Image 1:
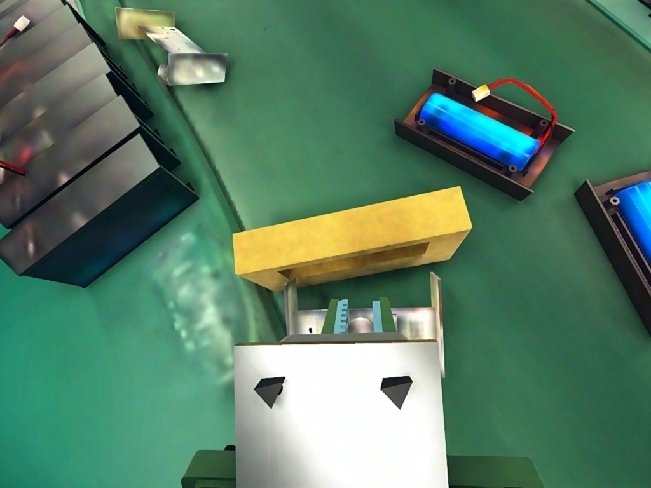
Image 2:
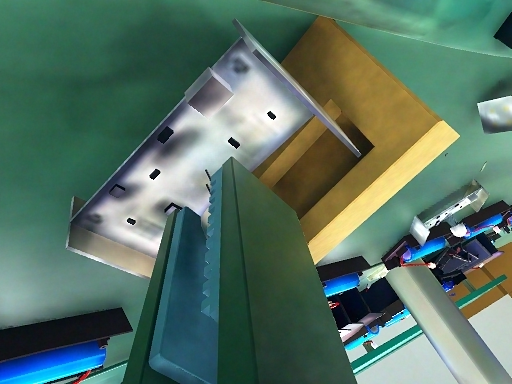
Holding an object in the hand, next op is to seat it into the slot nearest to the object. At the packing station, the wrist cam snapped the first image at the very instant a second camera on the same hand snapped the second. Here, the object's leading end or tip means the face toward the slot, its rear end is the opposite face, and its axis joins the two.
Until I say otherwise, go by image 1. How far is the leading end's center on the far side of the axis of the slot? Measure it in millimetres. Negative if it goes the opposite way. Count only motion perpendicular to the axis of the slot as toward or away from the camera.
-3.1
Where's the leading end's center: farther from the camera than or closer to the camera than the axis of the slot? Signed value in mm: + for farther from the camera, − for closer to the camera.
-3.1
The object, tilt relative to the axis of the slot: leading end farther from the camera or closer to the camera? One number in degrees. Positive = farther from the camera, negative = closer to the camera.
-21
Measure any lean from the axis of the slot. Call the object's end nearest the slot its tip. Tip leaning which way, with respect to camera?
Toward the camera.
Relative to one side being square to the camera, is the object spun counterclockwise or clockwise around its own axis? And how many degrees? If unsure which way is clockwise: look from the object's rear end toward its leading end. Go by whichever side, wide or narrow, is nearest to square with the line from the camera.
counterclockwise, 3°
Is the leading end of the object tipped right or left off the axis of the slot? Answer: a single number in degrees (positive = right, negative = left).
7
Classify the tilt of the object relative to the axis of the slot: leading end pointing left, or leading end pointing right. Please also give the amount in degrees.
right, 7°
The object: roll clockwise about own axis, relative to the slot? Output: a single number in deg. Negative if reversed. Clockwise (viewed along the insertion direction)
0
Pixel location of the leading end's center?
[360, 278]
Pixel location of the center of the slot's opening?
[353, 262]
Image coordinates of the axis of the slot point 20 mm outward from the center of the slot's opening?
[361, 303]
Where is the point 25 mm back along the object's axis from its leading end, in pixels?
[363, 330]
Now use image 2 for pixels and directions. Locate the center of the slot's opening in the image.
[276, 200]
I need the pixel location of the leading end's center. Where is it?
[260, 209]
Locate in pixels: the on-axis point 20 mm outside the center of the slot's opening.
[236, 194]
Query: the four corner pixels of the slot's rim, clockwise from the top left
[330, 98], [374, 146], [228, 289], [202, 240]
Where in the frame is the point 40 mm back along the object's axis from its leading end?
[158, 144]
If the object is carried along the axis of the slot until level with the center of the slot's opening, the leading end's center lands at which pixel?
[277, 211]
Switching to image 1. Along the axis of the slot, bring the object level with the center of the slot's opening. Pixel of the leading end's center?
[356, 260]
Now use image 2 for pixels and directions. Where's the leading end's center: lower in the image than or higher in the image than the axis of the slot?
lower
